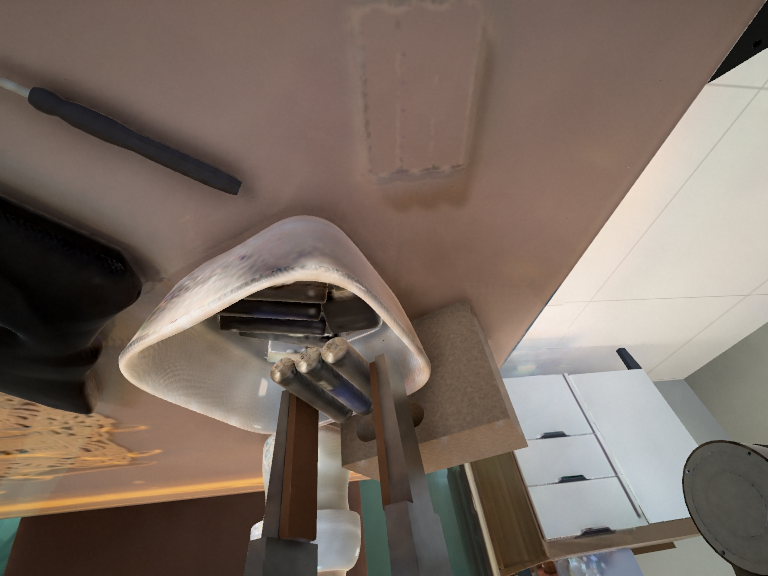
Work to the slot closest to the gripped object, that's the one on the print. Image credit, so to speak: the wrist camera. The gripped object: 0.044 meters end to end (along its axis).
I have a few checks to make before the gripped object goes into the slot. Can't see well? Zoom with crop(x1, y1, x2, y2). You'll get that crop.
crop(270, 290, 480, 500)
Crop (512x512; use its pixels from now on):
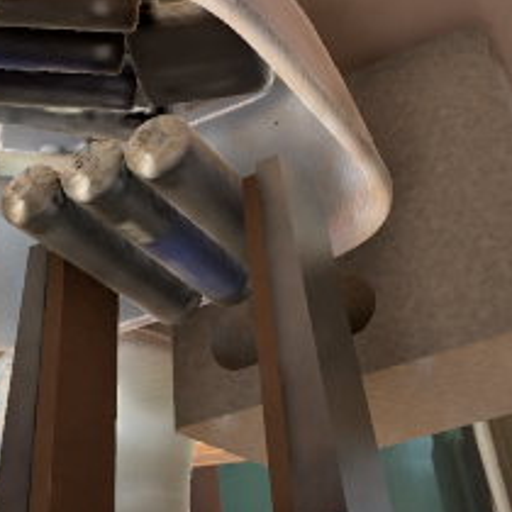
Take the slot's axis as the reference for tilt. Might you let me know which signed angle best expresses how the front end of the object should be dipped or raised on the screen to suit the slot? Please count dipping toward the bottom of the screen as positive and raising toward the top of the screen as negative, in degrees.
-2°
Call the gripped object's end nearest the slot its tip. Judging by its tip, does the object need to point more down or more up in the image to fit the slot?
up
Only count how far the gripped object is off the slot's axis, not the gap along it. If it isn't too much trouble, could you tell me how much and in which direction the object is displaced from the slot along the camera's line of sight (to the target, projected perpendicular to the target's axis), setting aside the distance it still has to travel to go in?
6 mm away from the camera
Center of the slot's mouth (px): (290, 322)
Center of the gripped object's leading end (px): (234, 282)
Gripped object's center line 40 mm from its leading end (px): (102, 178)
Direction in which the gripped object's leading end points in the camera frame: [0.43, 0.60, 0.68]
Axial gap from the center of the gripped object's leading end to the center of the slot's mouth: 13 mm
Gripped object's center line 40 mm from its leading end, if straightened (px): (95, 189)
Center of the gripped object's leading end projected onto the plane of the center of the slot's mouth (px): (267, 304)
